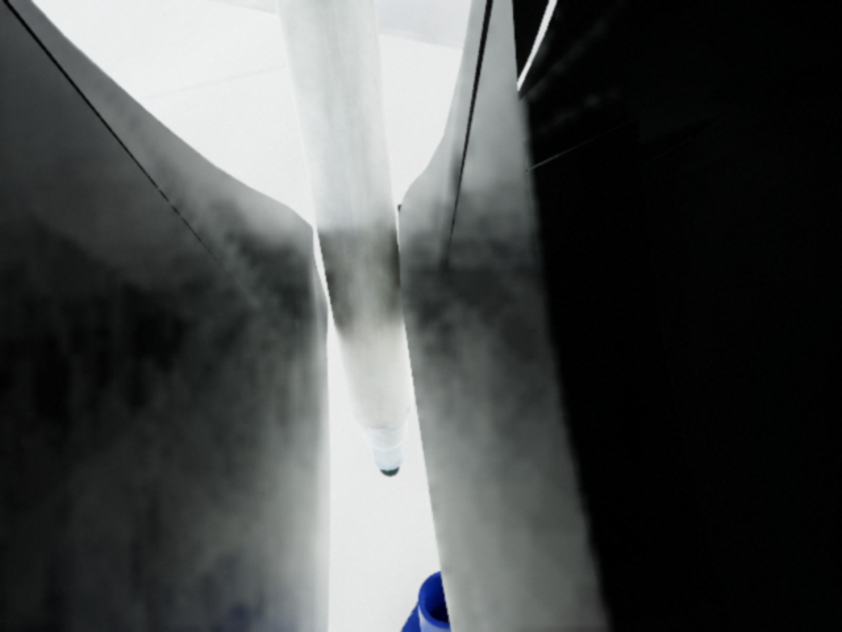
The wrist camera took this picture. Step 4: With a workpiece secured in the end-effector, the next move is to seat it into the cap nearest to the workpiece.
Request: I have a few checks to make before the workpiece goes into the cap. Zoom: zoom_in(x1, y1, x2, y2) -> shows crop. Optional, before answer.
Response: zoom_in(160, 302, 490, 632)
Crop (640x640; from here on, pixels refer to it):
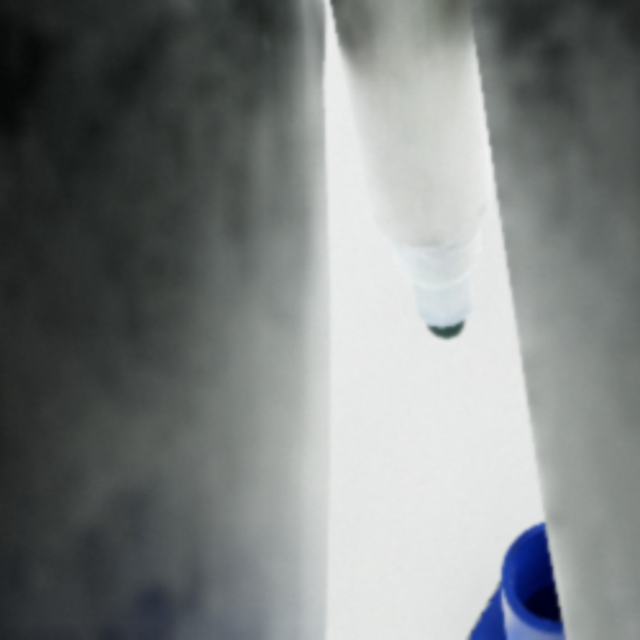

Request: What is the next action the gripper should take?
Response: Tilt the workpiece's upper end 4.6 degrees toward the camera, pivoting on its bottom. Move the workpiece 7.0 mm right and 17.9 mm toward the camera. Then slide it straight in.

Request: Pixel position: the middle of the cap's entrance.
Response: (558, 573)

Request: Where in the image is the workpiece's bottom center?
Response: (448, 330)

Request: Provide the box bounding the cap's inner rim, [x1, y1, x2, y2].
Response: [511, 528, 606, 620]

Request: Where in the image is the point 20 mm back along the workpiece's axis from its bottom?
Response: (424, 161)

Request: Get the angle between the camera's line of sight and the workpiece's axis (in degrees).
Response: 37.6

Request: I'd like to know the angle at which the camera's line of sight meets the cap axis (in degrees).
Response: 24.0

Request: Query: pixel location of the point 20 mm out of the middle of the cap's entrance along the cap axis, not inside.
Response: (554, 445)

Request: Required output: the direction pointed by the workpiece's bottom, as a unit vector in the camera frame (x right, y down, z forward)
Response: [0.06, 0.75, 0.66]

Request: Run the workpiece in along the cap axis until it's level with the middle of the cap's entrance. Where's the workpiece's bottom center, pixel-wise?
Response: (454, 379)
